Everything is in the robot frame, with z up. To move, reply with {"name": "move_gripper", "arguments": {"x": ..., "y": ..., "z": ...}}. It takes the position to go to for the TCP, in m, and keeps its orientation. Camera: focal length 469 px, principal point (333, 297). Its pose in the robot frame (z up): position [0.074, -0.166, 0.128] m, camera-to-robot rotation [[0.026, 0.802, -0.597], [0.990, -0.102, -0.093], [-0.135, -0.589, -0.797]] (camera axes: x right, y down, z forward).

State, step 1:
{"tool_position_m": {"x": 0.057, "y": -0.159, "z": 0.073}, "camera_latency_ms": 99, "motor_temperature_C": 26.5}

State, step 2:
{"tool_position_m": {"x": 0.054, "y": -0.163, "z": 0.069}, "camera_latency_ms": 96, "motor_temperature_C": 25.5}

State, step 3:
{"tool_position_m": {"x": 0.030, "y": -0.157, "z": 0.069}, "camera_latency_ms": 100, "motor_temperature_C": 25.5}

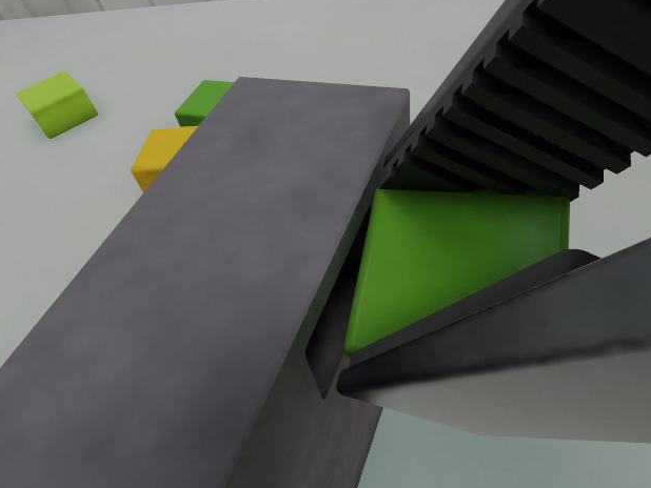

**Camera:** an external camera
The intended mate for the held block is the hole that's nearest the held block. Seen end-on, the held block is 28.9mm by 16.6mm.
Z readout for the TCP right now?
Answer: 0.069 m
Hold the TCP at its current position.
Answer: {"name": "move_gripper", "arguments": {"x": 0.030, "y": -0.157, "z": 0.069}}
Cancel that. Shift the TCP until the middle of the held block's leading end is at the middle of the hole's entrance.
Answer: {"name": "move_gripper", "arguments": {"x": 0.032, "y": -0.161, "z": 0.068}}
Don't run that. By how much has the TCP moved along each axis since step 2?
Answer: {"x": -0.024, "y": 0.006, "z": 0.000}
